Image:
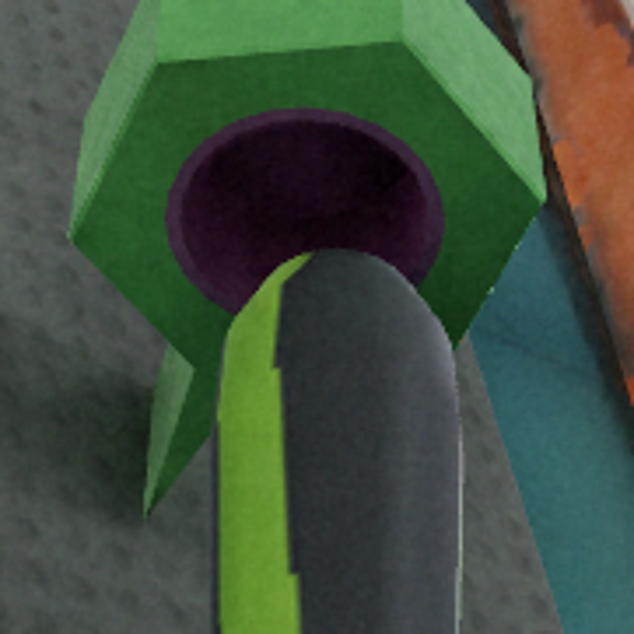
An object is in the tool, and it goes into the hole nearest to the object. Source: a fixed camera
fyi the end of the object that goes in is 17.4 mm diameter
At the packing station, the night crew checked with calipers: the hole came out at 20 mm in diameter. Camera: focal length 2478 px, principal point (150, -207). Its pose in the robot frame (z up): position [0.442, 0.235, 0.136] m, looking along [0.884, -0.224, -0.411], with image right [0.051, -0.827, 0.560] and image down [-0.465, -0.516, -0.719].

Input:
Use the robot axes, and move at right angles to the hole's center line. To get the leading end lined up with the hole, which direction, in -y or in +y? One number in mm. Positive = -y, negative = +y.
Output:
-0.6
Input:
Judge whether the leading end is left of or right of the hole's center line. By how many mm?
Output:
Right, 2.5 mm
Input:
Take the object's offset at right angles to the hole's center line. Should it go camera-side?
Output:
No.
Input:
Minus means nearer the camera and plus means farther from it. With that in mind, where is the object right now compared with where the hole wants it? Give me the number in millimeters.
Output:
-2.5 mm
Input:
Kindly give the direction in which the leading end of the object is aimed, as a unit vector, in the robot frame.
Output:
[1.00, 0.00, 0.01]
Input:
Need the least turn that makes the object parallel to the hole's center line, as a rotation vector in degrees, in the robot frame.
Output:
[0, 0, 0]
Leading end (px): (336, 303)
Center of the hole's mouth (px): (304, 222)
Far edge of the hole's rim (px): (305, 321)
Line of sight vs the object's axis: 39.6°
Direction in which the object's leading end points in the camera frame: [0.06, -0.47, 0.88]
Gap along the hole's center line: 13.1 mm
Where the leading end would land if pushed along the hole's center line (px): (335, 197)
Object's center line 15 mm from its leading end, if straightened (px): (338, 441)
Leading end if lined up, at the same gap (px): (303, 328)
